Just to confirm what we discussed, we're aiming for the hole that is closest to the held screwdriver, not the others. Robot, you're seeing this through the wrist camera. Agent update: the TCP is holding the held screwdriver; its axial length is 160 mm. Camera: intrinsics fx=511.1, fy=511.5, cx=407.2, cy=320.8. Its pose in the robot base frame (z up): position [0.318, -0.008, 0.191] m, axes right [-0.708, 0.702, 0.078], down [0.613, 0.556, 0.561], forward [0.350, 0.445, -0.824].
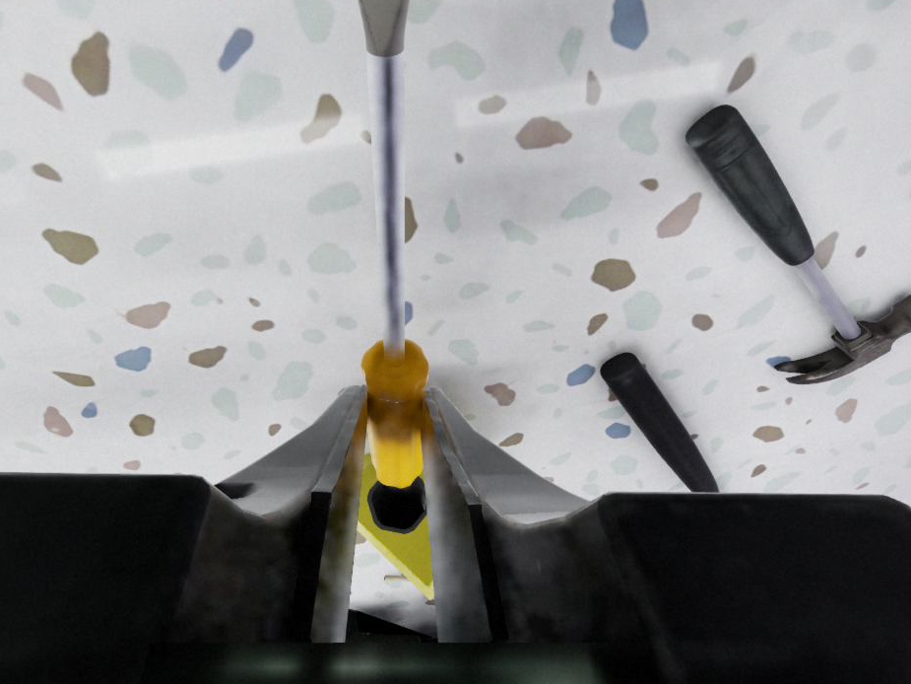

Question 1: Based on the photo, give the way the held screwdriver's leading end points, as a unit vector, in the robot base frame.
[0.66, 0.69, -0.31]
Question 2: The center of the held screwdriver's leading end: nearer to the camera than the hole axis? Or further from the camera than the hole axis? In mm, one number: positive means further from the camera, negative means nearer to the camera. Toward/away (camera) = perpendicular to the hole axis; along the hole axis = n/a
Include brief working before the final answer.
Leading end at (397, 465), hole at (398, 500)
Gap along the axis ≈ 33.9 mm
Pushed straight in, it lands at (403, 491)
Its miss has a component of 7.5 px further from the camera
Scale that way ≈ 2.51 px/mm
Offset = 7.5 / 2.51 = 3.0 mm
Answer: 3.0
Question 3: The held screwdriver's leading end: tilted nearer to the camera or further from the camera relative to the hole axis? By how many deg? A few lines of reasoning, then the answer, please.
If it were straight, the held screwdriver would be seen about 18° from end-on
It's seen about 22° from end-on
Its tail end leans 22 - 18 = 4° further from the camera, so its leading end points nearer to the camera
Answer: nearer, 4°
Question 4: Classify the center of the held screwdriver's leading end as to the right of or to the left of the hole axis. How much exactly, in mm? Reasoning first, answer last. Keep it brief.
Leading end at (397, 465), hole at (398, 500)
Gap along the axis ≈ 33.9 mm
Pushed straight in, it lands at (403, 491)
Its miss has a component of 6.8 px to the right
Scale that way ≈ 2.48 px/mm
Offset = 6.8 / 2.48 = 2.7 mm
Answer: right, 2.7 mm
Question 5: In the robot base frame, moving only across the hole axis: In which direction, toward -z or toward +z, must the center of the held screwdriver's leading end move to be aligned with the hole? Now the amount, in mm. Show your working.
Move to the right ≈ -2.8 mm, along [-0.80, 0.59, -0.13]
Move further from the camera ≈ -3.0 mm, along [-0.13, -0.37, -0.92]
z: -2.8 × -0.13 + -3.0 × -0.92 = 3.1 mm
Answer: +z, 3.1 mm
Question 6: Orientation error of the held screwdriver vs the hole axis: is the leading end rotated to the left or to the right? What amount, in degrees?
left, 4°
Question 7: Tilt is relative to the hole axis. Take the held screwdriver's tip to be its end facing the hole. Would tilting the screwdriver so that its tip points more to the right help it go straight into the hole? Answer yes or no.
yes
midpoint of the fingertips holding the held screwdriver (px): (396, 375)
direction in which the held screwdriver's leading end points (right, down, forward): [-0.01, 0.61, 0.79]
